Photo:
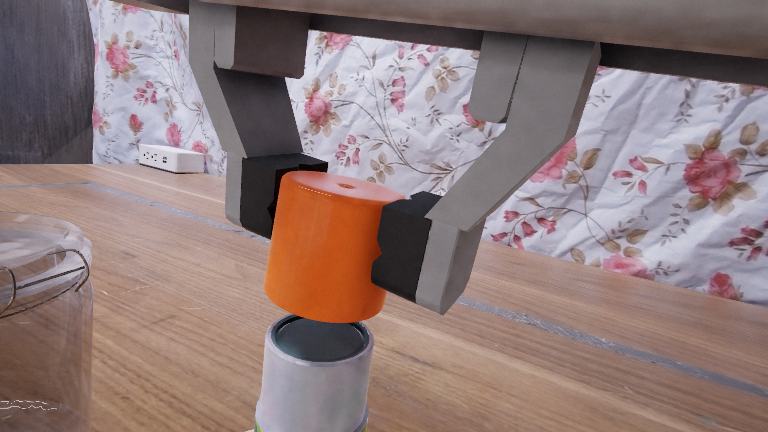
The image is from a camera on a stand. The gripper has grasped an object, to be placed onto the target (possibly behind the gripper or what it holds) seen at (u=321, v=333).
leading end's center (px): (325, 291)
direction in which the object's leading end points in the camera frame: [-0.22, 0.95, 0.22]
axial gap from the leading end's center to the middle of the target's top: 10.4 mm
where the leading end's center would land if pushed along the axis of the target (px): (321, 333)
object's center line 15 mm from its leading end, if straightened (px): (332, 225)
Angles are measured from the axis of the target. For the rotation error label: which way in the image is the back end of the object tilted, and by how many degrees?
Right, 5°
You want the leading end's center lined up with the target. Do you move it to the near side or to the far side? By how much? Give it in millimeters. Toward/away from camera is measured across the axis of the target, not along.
0.1 mm to the far side
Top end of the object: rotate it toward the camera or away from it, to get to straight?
Away
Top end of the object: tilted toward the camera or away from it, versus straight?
Toward
